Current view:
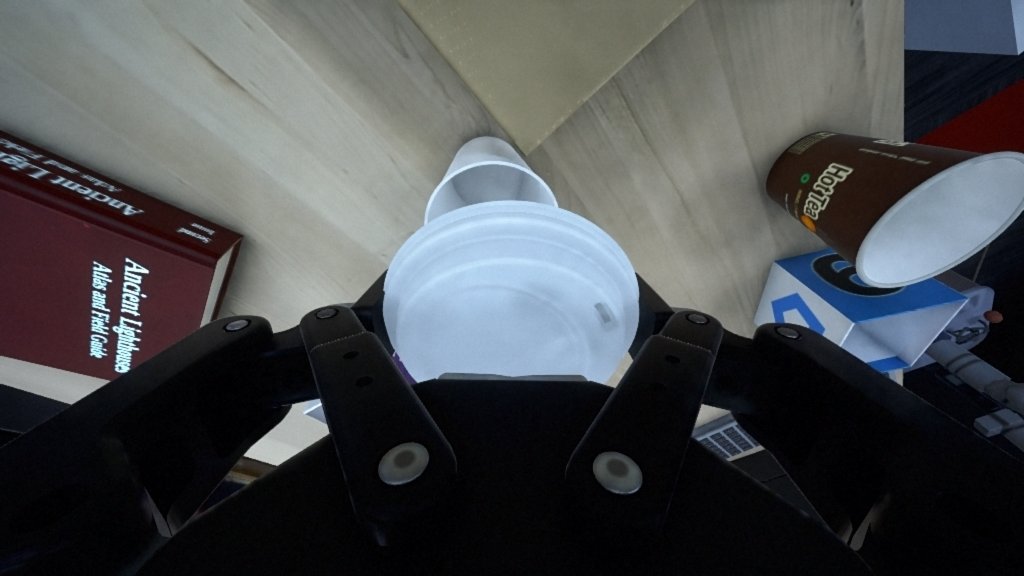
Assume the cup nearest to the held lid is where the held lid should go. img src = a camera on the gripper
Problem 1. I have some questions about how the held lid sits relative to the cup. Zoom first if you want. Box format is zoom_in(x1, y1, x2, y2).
zoom_in(250, 0, 720, 470)
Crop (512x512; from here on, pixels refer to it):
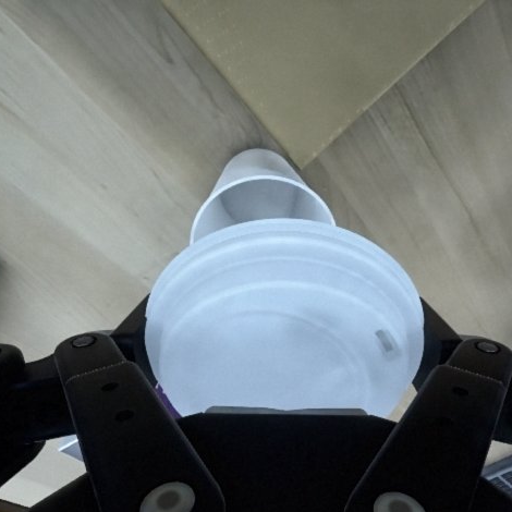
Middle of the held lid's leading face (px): [284, 347]
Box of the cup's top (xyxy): [189, 175, 338, 308]
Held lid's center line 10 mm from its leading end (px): [284, 371]
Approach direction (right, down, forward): [-0.09, -0.61, 0.79]
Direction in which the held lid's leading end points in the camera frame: [0.01, -0.61, 0.79]
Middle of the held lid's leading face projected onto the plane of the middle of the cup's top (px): [268, 225]

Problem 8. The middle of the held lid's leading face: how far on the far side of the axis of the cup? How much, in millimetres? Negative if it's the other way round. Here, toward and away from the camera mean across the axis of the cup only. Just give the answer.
-13.3

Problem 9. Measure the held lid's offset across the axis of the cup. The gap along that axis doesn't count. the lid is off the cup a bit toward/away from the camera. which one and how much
toward, 13.3 mm

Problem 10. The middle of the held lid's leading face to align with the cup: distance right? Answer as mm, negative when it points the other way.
-2.9

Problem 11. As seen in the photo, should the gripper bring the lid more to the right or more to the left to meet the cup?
It should bring it more to the left.

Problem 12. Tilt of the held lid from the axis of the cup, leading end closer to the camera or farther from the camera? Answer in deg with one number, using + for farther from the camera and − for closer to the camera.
1.0

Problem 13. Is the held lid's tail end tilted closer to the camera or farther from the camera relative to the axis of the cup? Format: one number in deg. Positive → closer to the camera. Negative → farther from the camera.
1.0

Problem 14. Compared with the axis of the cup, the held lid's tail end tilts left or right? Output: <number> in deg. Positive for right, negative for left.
-5.7

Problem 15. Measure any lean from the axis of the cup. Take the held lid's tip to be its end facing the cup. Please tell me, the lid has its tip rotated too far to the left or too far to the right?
Too far to the right.
